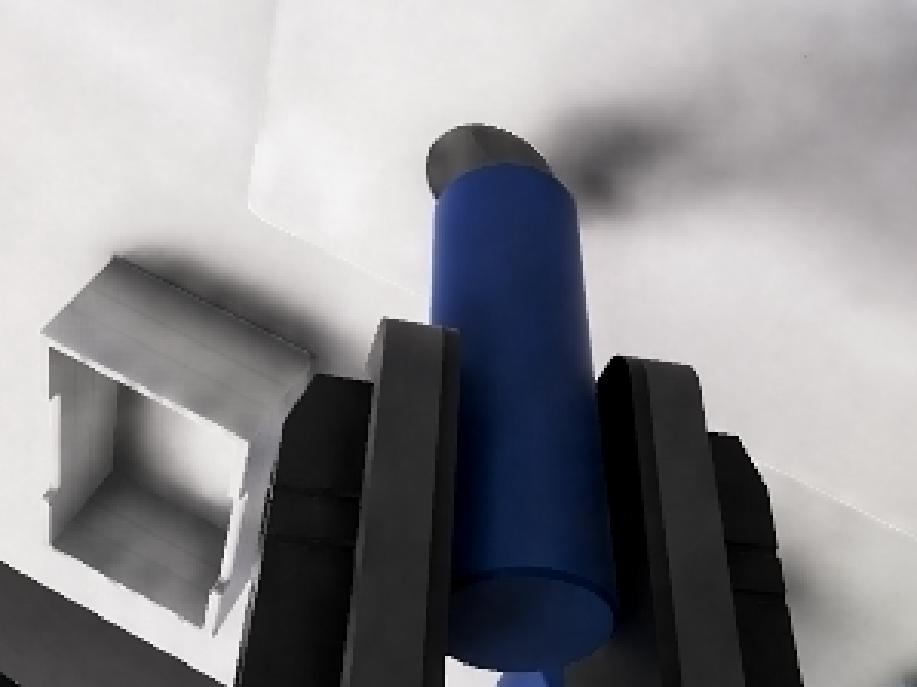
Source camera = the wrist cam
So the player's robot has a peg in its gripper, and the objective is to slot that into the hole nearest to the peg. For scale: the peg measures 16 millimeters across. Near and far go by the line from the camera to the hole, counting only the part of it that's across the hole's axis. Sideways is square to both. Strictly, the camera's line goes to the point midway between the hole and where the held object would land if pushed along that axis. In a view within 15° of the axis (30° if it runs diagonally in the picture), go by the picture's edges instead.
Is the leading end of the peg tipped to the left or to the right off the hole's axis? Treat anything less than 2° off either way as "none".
Left

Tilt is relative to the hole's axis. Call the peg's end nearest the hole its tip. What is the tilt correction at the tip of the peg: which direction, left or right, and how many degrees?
Right, 21.7°

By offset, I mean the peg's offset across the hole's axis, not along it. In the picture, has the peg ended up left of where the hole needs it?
No

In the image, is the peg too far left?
No

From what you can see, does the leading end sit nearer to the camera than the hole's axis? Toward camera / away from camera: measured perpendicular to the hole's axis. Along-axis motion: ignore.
Yes

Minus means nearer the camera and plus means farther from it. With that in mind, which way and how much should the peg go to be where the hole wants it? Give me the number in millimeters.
+4 mm

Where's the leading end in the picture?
(505, 216)

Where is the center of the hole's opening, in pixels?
(490, 185)

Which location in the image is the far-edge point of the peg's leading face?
(477, 263)

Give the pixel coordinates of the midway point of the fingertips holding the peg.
(512, 457)

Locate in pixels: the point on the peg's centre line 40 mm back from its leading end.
(516, 528)

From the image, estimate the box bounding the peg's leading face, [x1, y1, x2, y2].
[434, 160, 576, 266]

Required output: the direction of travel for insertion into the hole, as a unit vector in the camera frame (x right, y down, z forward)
[0.37, -0.55, 0.74]

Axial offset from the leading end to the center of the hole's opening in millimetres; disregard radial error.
8 mm

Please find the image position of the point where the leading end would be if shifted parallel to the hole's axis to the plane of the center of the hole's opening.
(529, 177)

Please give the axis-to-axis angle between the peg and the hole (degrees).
22.4°
